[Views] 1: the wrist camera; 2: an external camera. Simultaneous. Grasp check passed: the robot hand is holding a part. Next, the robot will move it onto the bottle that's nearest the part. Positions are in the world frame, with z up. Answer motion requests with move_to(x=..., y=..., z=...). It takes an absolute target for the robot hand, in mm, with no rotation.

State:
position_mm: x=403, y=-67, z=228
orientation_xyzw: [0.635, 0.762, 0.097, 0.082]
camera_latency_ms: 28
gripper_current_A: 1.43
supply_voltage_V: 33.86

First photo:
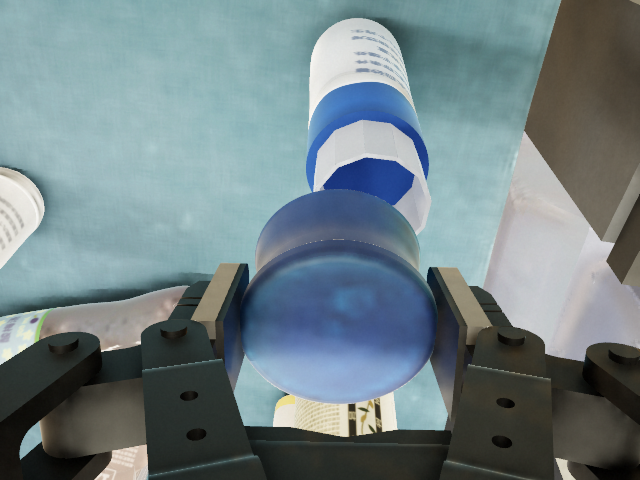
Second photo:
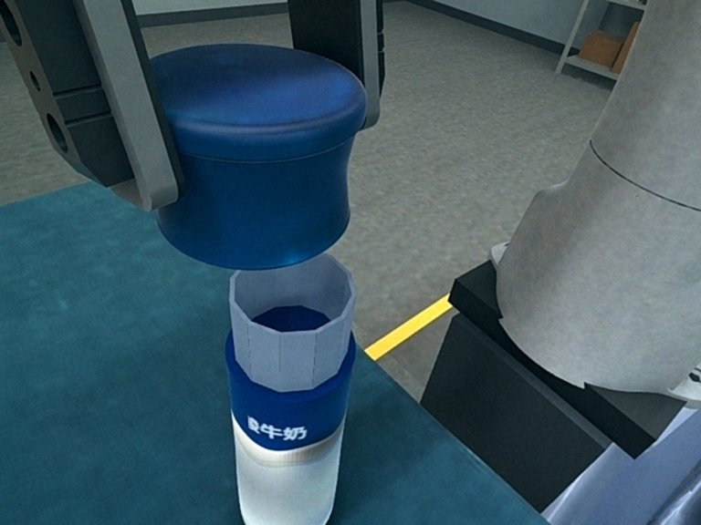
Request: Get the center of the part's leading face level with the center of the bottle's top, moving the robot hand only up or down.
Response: move_to(x=403, y=-67, z=194)
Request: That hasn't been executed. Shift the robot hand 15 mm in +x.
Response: move_to(x=418, y=-67, z=228)
